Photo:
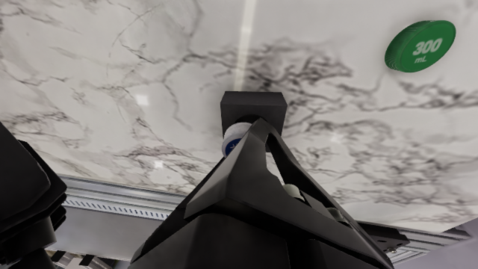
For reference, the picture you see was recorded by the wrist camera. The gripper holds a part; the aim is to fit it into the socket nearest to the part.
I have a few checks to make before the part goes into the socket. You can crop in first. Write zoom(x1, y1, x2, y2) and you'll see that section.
zoom(180, 70, 280, 170)
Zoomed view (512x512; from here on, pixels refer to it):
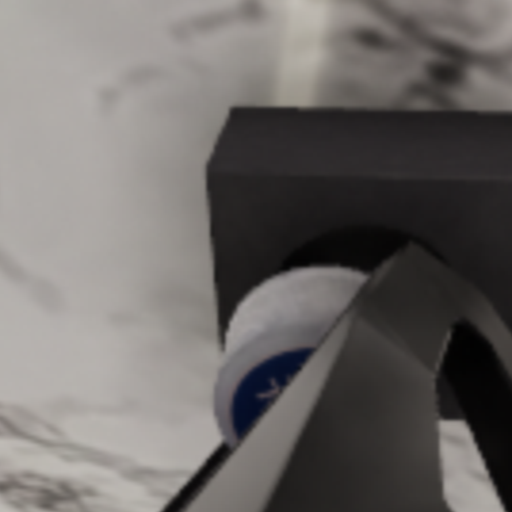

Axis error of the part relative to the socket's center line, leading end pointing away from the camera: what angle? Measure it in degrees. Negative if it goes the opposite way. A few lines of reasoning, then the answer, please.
If it were straight, the part would be seen about 38° from end-on
It's seen about 37° from end-on
Its tail end leans 38 - 37 = 1° towards the camera, so its leading end points away from the camera
=> 1

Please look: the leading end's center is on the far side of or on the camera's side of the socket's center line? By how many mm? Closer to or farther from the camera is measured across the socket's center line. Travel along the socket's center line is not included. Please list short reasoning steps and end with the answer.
Leading end at (326, 352), socket at (364, 311)
Gap along the axis ≈ 11.2 mm
Pushed straight in, it lands at (329, 310)
Its miss has a component of 0.0 px away from the camera
Scale that way ≈ 5.03 px/mm
Offset = 0.0 / 5.03 = 0.0 mm
=> 0.0 mm

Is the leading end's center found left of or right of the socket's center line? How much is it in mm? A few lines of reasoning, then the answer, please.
Leading end at (326, 352), socket at (364, 311)
Gap along the axis ≈ 11.2 mm
Pushed straight in, it lands at (329, 310)
Its miss has a component of 35.2 px left
Scale that way ≈ 6.09 px/mm
Offset = 35.2 / 6.09 = 5.8 mm
=> 5.8 mm left

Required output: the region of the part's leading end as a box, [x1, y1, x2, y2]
[227, 265, 427, 426]

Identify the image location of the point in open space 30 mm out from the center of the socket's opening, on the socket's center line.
(364, 440)

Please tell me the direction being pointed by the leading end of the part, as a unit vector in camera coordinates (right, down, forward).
[0.08, -0.58, 0.81]

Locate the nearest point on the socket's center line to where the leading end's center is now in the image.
(364, 353)

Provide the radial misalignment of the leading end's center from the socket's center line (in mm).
5.8
